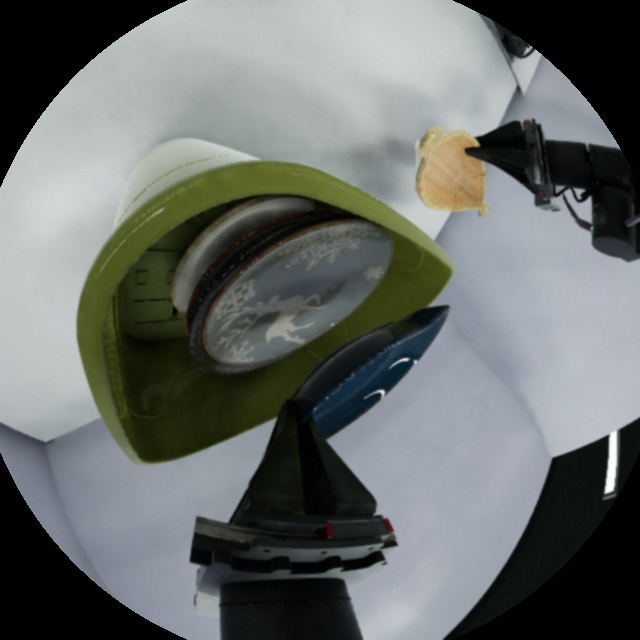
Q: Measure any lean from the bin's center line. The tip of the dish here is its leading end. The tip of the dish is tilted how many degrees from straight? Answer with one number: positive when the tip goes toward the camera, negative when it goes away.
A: -8°

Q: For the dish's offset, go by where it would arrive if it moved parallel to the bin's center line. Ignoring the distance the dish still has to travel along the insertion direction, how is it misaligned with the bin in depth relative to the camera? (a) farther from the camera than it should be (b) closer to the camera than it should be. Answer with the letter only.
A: b

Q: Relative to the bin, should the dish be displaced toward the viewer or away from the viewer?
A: Away from the viewer

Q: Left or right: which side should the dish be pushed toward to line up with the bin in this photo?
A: right

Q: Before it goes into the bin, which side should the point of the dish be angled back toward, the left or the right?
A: It should be angled back toward the right.
